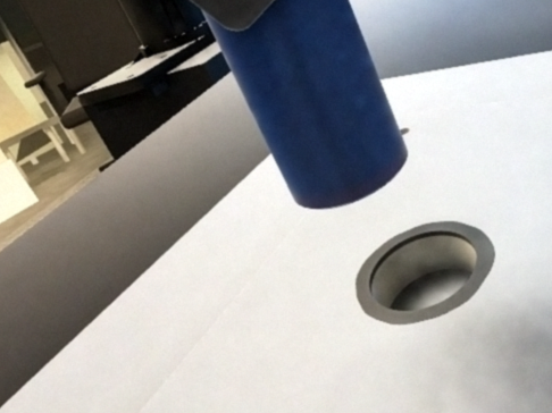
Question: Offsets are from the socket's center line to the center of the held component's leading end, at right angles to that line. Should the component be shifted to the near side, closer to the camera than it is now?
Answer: No

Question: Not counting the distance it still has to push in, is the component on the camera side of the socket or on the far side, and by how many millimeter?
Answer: On the camera side, 4.7 mm.

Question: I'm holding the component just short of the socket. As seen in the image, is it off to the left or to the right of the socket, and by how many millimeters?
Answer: To the left, 4.0 mm
